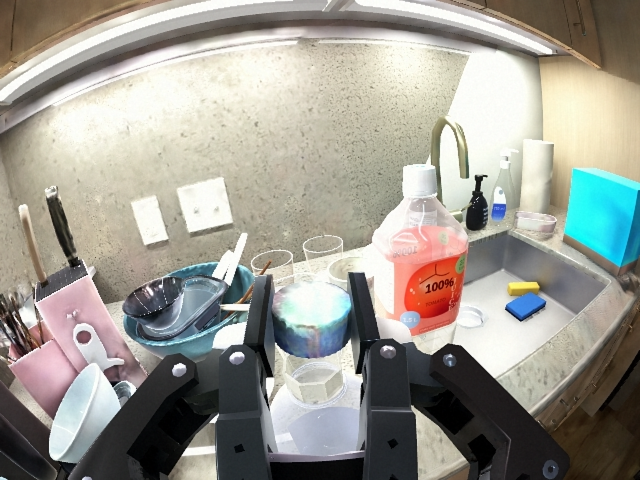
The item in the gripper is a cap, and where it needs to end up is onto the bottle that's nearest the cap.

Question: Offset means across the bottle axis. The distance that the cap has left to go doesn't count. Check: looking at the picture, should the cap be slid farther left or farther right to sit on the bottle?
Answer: Farther left
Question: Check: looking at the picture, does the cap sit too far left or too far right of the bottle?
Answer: Too far right
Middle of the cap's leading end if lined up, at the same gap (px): (306, 336)
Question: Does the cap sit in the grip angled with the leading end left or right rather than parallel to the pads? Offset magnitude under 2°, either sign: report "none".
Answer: none
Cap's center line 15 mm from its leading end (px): (311, 302)
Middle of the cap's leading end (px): (311, 331)
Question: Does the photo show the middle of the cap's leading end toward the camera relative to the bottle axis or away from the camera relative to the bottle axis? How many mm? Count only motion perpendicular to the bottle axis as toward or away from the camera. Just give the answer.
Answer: Away, 2.9 mm
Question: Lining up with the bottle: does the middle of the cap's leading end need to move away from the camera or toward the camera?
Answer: Toward
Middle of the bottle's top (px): (311, 362)
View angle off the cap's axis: 50°
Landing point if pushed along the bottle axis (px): (316, 356)
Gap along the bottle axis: 16.3 mm
